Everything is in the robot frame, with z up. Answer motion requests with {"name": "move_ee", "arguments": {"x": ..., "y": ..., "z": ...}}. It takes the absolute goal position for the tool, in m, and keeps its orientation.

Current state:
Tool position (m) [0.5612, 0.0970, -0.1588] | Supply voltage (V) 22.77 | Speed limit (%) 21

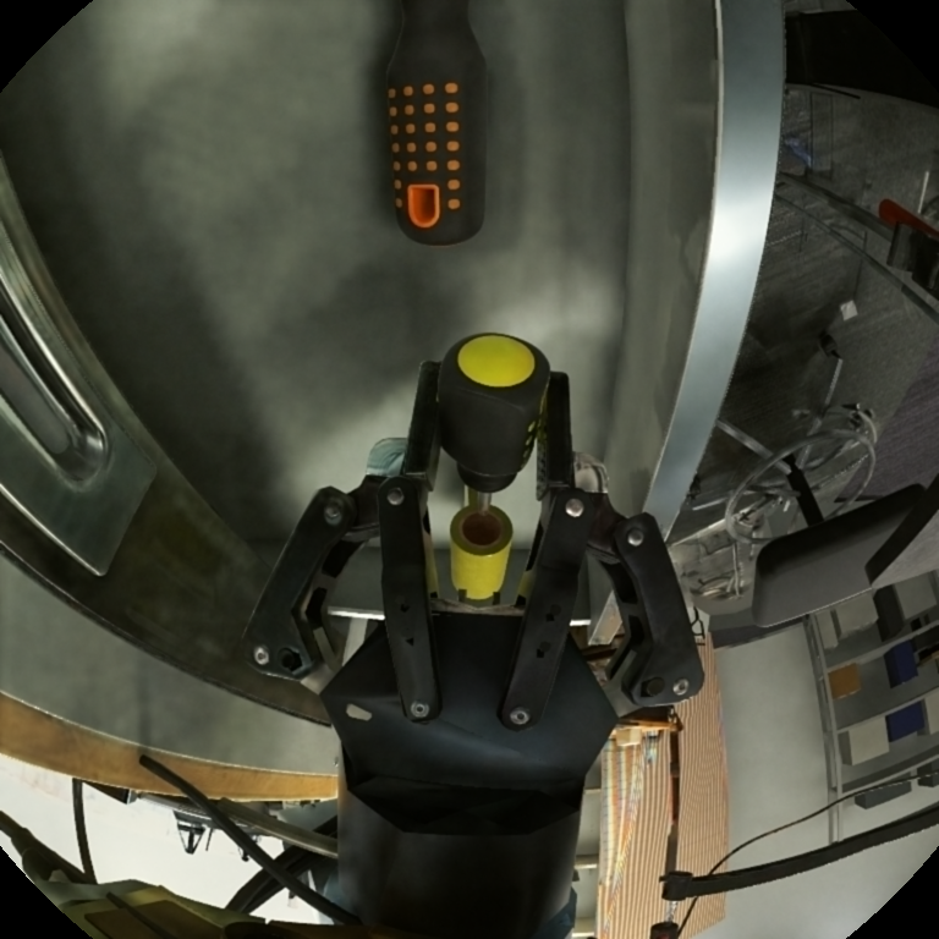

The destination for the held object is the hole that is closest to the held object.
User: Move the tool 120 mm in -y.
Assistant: {"name": "move_ee", "arguments": {"x": 0.5612, "y": -0.0230, "z": -0.1588}}
